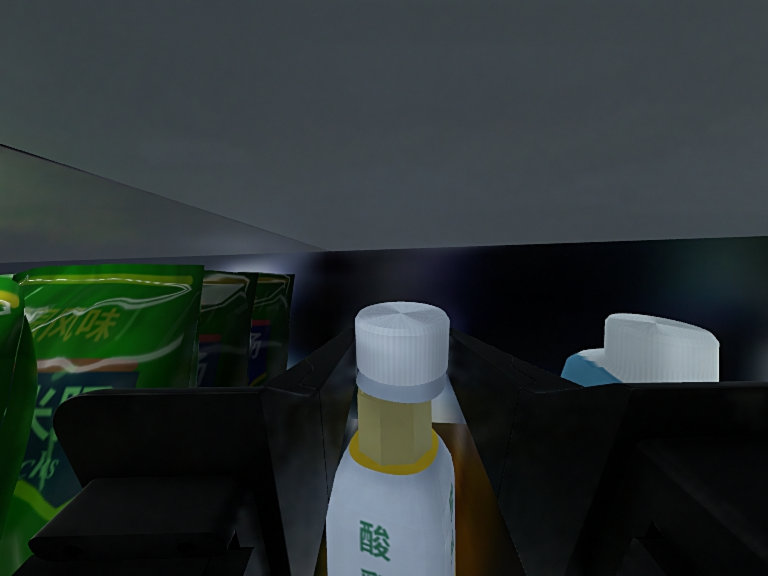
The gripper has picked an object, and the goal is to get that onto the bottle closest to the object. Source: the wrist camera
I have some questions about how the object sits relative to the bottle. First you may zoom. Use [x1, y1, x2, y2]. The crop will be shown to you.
[300, 270, 470, 440]
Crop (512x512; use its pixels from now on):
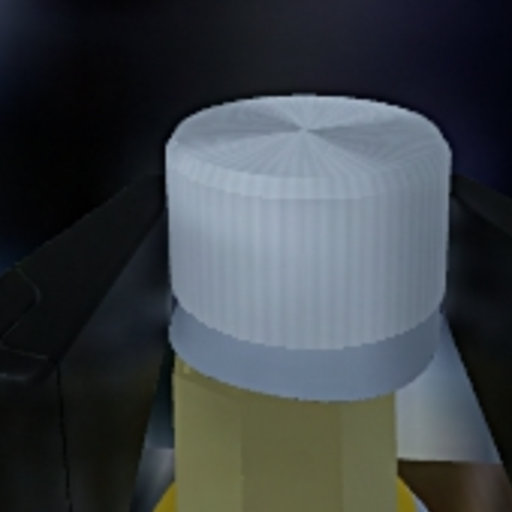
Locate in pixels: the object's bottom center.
(306, 313)
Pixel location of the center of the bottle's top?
(281, 349)
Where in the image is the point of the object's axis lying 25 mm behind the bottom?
(306, 140)
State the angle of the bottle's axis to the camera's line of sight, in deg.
66.5°
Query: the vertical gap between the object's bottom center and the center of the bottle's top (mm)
5.2 mm
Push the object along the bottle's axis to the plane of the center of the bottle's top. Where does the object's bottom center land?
(307, 350)
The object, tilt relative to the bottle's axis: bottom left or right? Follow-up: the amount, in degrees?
Left, 0.8°
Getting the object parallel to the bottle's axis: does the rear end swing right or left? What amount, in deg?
Left, 0.8°
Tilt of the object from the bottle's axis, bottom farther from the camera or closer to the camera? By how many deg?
Farther, 9.7°
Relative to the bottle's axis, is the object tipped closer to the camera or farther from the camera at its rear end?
Closer
